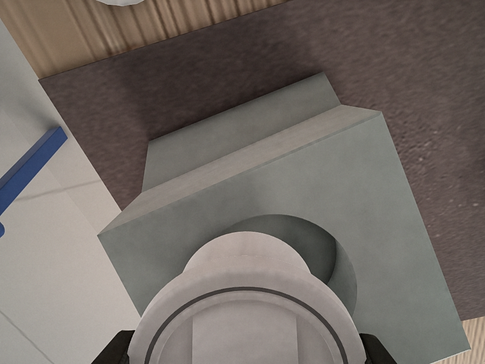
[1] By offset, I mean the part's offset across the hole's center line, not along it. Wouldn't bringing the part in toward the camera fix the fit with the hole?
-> No
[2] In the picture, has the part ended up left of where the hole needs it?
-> Yes
